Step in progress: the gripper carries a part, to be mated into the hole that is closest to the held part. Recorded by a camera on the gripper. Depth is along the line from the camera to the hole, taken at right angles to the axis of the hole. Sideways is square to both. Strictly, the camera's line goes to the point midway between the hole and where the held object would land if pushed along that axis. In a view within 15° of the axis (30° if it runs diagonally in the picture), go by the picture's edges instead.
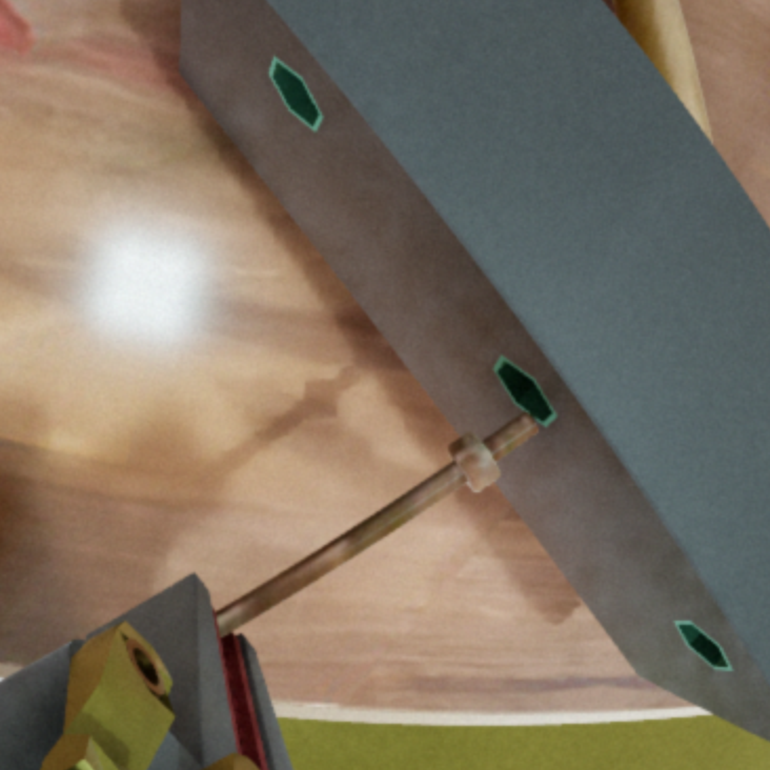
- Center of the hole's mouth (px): [524, 391]
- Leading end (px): [531, 421]
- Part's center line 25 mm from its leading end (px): [412, 504]
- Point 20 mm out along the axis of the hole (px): [437, 467]
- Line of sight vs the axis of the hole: 71°
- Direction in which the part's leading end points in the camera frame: [0.84, -0.54, 0.07]
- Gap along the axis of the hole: 0.18 cm
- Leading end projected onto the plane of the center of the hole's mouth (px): [538, 414]
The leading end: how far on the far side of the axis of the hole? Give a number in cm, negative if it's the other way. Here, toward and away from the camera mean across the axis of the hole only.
+0.24
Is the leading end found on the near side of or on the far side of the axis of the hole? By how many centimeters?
0.24 cm to the far side
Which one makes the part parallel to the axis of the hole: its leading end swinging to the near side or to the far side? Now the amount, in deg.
6° to the far side
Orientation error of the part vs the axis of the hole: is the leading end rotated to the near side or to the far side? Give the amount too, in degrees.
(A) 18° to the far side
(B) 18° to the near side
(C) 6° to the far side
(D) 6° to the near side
D
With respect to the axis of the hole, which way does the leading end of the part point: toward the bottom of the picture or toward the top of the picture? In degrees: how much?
6° down
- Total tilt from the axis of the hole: 9°
